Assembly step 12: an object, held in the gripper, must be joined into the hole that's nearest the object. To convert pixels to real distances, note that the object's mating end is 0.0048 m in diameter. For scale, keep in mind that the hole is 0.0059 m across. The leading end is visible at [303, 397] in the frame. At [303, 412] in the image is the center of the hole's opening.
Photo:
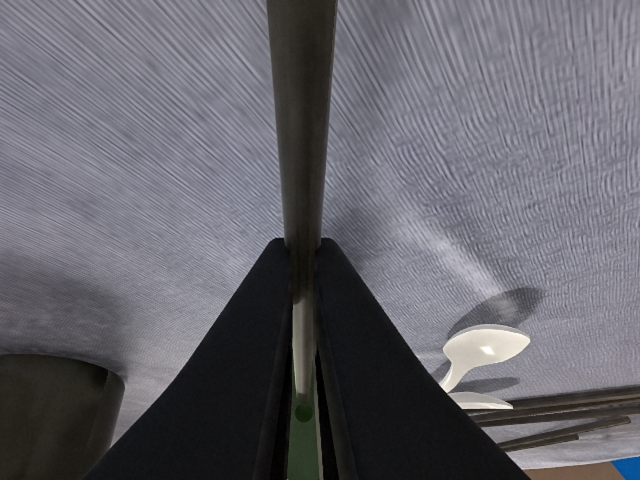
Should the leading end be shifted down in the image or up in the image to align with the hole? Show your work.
Leading end at [303, 397], hole at [303, 412]
Gap along the axis ≈ 2.7 mm
Pushed straight in, it lands at [303, 399]
Its miss has a component of 13.4 px up in the image
Scale that way ≈ 3.13 px/mm
Offset = 13.4 / 3.13 = 4.3 mm
Answer: Down
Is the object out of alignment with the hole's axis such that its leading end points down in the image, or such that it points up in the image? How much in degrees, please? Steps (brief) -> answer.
Leading end at [303, 397]
50 mm back along its center line: [303, 340]
If it were straight, that would be at [306, 333]
The difference has a component of 7.3 px down in the image
At about 4.09 px/mm, that's 7.3 / 4.09 = 1.8 mm
Its back end leans asin(1.8 / 50) = 2° that way, so its leading end points up in the image
Answer: 2 degrees up
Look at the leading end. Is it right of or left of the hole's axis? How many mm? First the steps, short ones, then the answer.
Leading end at [303, 397], hole at [303, 412]
Gap along the axis ≈ 2.7 mm
Pushed straight in, it lands at [303, 399]
Its miss has a component of 1.2 px left
Scale that way ≈ 2.97 px/mm
Offset = 1.2 / 2.97 = 0.4 mm
Answer: 0.4 mm left
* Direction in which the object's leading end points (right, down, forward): [-0.03, 0.59, 0.81]
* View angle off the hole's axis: 14 degrees
